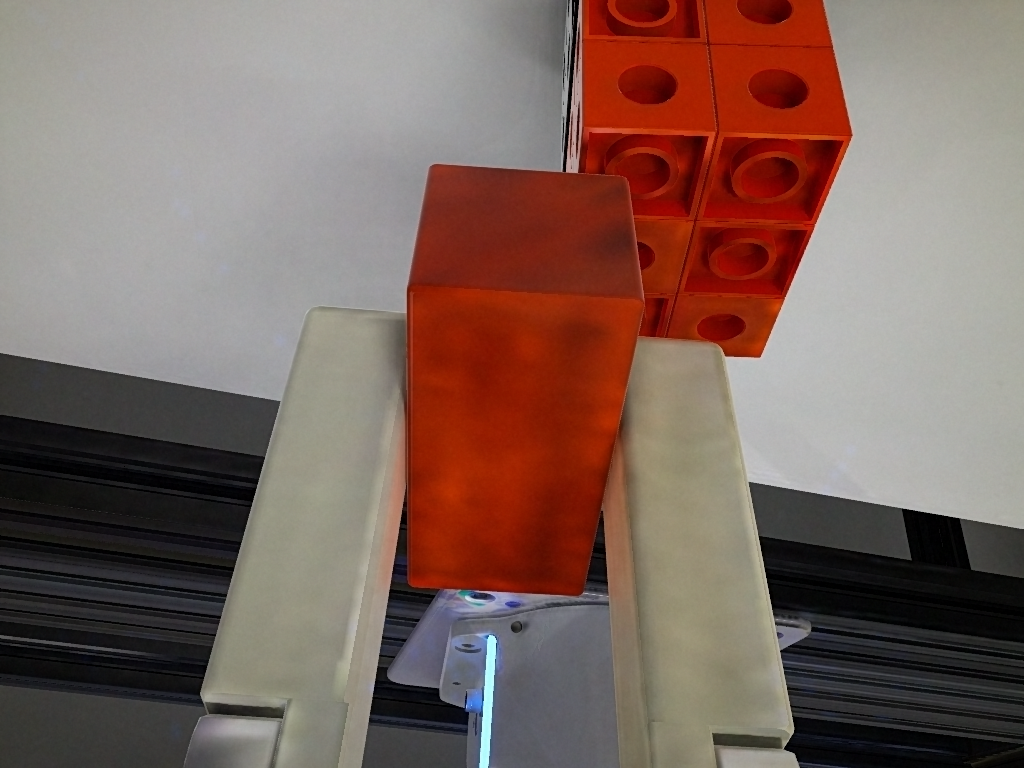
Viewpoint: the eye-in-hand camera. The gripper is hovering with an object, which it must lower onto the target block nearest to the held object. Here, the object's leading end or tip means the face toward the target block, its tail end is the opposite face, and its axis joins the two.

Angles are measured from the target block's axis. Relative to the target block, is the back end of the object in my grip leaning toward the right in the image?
Yes

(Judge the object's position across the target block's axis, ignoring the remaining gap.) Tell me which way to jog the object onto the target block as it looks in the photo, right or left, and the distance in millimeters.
Right, 28.3 millimeters

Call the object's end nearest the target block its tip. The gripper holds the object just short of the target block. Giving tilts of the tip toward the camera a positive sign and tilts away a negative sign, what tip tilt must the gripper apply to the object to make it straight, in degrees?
+15°

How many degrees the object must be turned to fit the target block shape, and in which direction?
3° counterclockwise

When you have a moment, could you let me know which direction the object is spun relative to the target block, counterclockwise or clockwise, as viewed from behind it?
Clockwise

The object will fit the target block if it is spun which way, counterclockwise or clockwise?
counterclockwise
